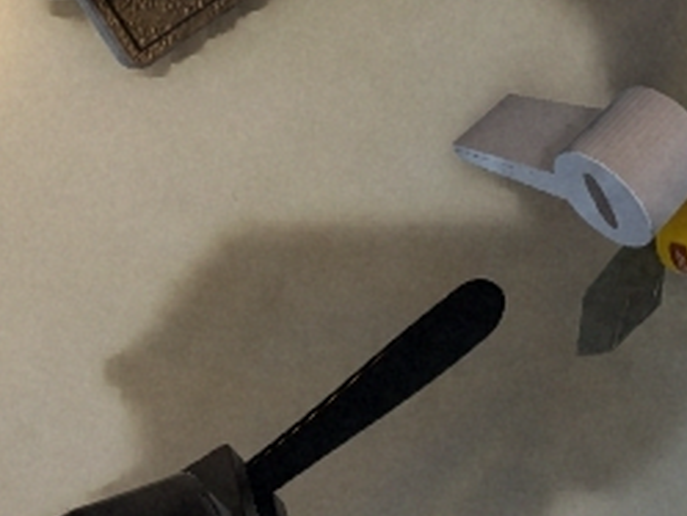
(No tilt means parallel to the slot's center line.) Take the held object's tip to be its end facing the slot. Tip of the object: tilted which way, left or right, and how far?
4° to the right
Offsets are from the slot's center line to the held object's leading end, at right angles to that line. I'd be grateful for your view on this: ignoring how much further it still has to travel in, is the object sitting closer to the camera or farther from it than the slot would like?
closer
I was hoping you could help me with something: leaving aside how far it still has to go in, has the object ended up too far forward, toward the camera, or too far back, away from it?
forward
